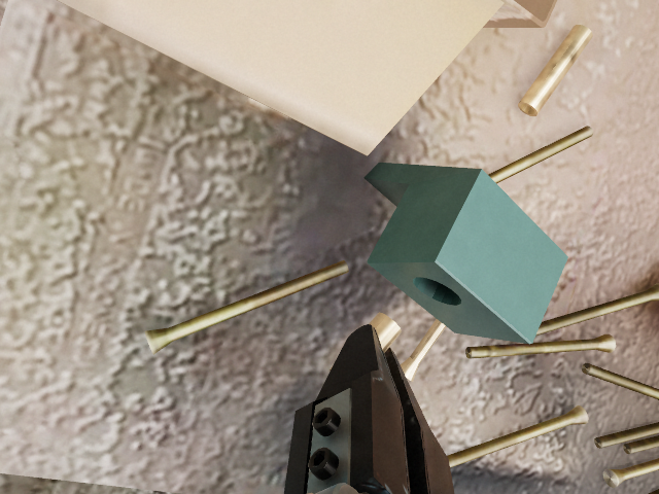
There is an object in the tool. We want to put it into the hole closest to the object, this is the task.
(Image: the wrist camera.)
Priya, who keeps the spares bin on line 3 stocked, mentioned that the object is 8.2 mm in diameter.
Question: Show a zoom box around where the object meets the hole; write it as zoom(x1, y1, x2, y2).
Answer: zoom(330, 160, 520, 350)
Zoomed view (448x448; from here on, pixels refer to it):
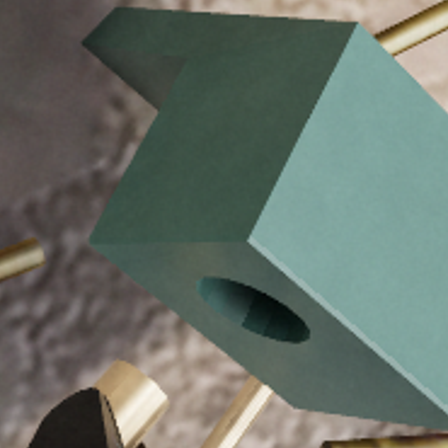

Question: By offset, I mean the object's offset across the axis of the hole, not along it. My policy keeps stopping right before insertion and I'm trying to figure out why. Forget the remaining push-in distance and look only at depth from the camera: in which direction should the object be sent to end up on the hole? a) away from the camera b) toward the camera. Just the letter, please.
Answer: b

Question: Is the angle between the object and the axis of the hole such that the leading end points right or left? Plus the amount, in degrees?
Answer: 12° right

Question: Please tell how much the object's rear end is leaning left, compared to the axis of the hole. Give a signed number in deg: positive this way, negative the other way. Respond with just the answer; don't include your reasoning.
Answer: 12

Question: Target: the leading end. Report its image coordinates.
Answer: [141, 384]

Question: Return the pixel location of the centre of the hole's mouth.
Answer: [252, 310]

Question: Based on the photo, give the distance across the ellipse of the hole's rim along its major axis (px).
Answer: 127

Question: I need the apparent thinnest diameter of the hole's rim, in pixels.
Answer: 41

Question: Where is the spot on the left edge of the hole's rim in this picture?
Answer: [196, 282]

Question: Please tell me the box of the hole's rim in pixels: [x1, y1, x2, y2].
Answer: [196, 277, 309, 342]

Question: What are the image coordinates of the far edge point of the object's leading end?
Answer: [137, 393]

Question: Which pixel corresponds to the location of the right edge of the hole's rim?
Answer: [309, 339]

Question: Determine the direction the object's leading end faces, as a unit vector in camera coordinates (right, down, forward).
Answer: [0.65, -0.69, 0.30]

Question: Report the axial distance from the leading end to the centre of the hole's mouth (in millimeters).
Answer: 11.2

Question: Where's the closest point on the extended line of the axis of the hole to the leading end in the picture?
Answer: [209, 396]

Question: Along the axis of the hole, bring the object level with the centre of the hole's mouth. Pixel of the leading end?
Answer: [182, 304]
